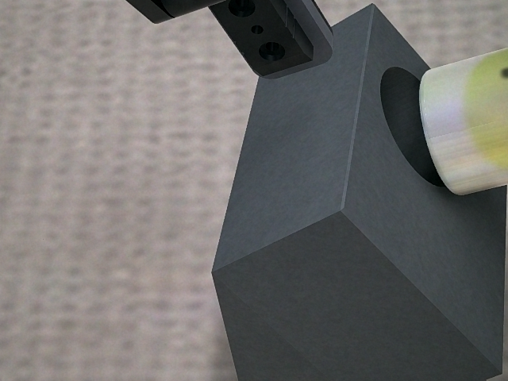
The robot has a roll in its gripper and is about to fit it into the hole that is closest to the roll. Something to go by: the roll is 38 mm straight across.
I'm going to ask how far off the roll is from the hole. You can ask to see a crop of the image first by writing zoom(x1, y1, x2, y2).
zoom(228, 0, 508, 280)
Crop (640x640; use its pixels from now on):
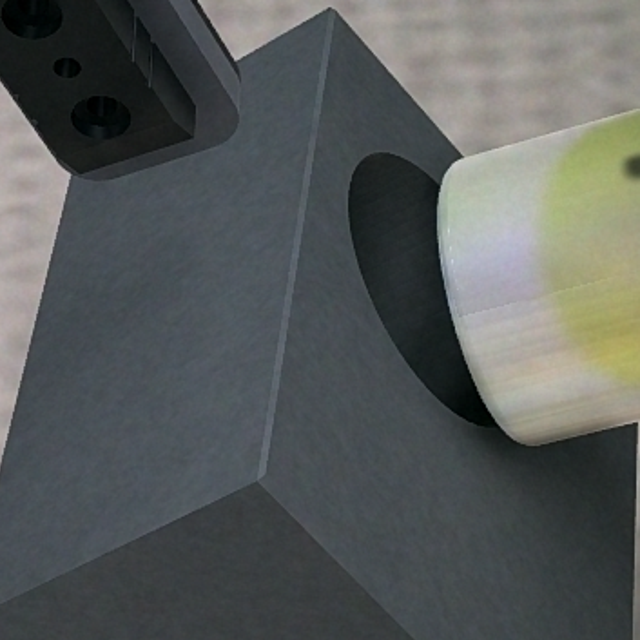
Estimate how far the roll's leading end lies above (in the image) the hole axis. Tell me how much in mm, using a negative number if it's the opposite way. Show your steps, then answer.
Leading end at (486, 305), hole at (438, 288)
Gap along the axis ≈ 4.3 mm
Pushed straight in, it lands at (458, 319)
Its miss has a component of 36.2 px down in the image
Scale that way ≈ 7.76 px/mm
Offset = 36.2 / 7.76 = 4.7 mm
Answer: -4.7
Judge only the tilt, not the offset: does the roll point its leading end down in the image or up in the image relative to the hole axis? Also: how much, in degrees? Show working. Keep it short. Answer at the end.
Leading end at (486, 305)
10 mm back along its center line: (560, 286)
If it were straight, that would be at (551, 273)
The difference has a component of 15.6 px down in the image
At about 7.89 px/mm, that's 15.6 / 7.89 = 2.0 mm
Its tail end leans asin(2.0 / 10) = 12° that way, so its leading end points up in the image
Answer: 12° up
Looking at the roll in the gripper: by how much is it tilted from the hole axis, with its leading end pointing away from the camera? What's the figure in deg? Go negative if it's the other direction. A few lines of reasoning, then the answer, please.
If it were straight, the roll would be seen about 66° from end-on
It's seen about 75° from end-on
Its tail end leans 75 - 66 = 9° away from the camera, so its leading end points towards the camera
Answer: -9
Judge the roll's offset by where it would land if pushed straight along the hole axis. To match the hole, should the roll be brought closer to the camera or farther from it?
Closer
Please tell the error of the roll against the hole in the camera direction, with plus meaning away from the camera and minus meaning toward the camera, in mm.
+1.3 mm
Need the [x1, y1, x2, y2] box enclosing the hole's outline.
[348, 152, 524, 427]
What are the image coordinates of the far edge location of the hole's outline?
(493, 262)
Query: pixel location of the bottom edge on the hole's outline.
(506, 423)
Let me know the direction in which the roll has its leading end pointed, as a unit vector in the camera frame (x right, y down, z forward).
[-0.89, 0.23, 0.40]
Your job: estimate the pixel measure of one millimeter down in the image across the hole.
7.8
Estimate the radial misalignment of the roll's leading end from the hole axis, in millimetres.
4.8
